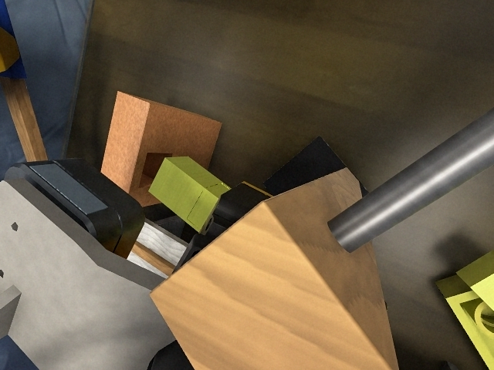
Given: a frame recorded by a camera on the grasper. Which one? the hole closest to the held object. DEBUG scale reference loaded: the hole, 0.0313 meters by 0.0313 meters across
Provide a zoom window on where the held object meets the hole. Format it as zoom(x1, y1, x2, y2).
zoom(100, 110, 260, 270)
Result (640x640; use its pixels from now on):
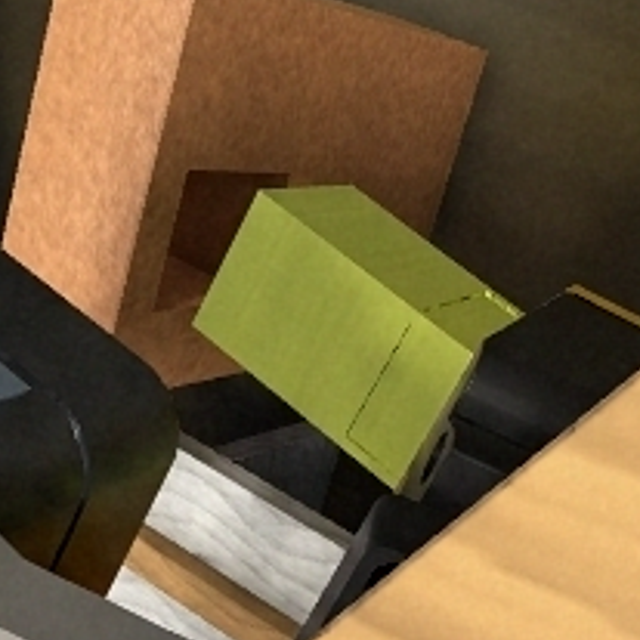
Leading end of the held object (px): (275, 251)
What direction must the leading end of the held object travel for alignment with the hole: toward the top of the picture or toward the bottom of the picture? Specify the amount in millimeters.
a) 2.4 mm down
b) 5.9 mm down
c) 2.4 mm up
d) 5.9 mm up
a
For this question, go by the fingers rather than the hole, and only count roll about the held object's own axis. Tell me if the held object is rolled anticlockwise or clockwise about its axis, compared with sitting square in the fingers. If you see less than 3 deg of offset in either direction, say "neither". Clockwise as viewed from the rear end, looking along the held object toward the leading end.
neither
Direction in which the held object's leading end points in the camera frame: [-0.79, -0.58, 0.21]
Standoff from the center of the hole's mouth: 26.3 mm
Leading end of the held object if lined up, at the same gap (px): (317, 285)
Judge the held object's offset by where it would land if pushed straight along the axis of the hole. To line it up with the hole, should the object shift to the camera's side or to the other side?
the other side
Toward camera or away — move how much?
18.5 mm away from the camera.
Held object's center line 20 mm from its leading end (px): (352, 311)
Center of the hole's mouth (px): (224, 239)
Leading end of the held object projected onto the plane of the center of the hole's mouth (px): (176, 203)
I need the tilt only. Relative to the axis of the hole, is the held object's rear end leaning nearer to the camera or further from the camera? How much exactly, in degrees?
Further, 8 deg
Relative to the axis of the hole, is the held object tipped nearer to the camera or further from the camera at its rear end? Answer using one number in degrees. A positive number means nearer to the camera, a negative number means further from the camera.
-8
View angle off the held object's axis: 63 deg
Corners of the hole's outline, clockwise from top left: (188, 169), (290, 173), (255, 299), (152, 312)
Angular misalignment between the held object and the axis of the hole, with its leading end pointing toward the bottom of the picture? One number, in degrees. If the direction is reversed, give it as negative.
-11
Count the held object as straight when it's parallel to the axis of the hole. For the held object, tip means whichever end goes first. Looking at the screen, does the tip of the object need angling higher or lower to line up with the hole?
Lower
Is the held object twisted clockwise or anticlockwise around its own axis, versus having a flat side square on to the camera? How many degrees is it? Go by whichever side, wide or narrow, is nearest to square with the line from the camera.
Anticlockwise, 27 deg
